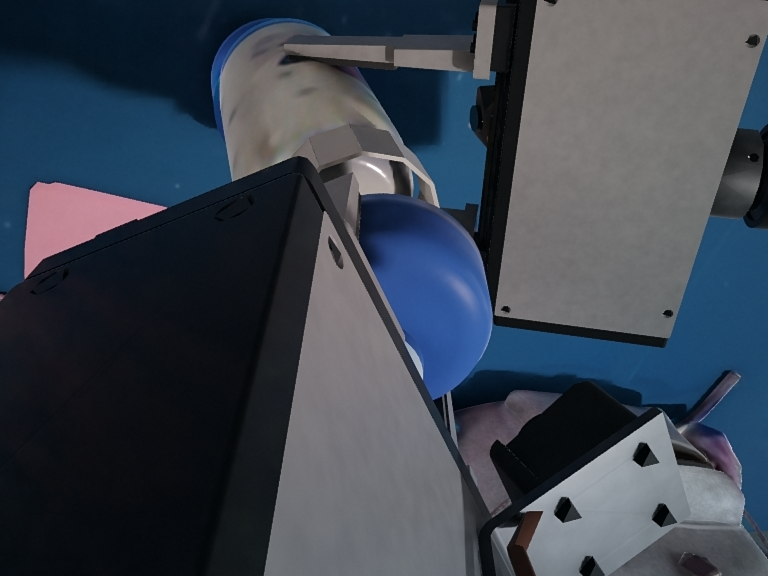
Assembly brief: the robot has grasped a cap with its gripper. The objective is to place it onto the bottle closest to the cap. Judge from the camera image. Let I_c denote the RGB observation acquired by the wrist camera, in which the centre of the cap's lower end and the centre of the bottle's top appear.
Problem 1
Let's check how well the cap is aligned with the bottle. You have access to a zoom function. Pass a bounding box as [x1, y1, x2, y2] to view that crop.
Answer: [180, 90, 570, 480]
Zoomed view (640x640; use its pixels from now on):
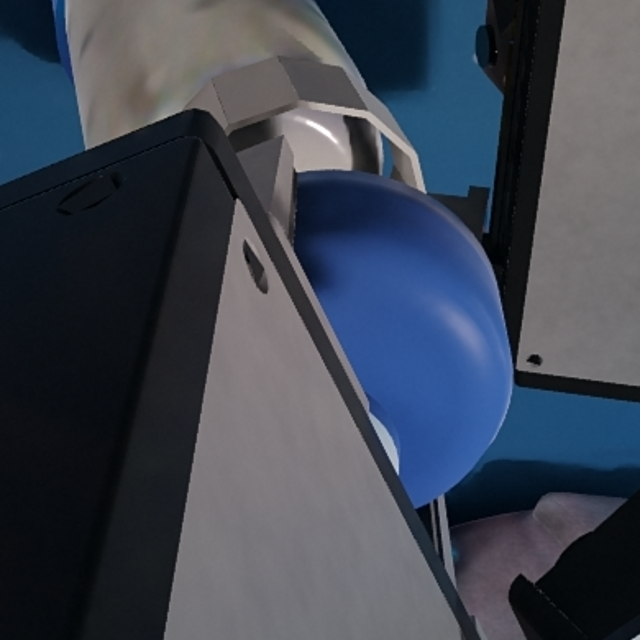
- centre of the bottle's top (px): (300, 226)
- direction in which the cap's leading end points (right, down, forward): [0.03, -0.57, 0.82]
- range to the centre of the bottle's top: 23.4 cm
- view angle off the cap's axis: 34 degrees
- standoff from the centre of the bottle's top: 29 mm
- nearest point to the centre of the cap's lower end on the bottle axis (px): (333, 306)
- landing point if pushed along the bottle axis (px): (301, 236)
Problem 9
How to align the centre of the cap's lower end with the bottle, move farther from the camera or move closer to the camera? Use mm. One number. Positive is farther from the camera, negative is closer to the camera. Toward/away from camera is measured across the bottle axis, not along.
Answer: -2
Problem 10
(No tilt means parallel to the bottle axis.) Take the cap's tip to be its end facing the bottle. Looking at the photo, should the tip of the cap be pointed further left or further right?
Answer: It should be pointed further left.
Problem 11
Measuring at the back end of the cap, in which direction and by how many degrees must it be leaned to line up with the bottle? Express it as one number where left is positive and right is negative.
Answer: -14°
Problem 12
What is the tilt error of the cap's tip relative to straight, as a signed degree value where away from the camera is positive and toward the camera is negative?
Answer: +6°
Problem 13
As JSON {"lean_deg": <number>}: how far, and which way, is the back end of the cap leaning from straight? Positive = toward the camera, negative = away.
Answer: {"lean_deg": 6}
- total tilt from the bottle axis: 15 degrees
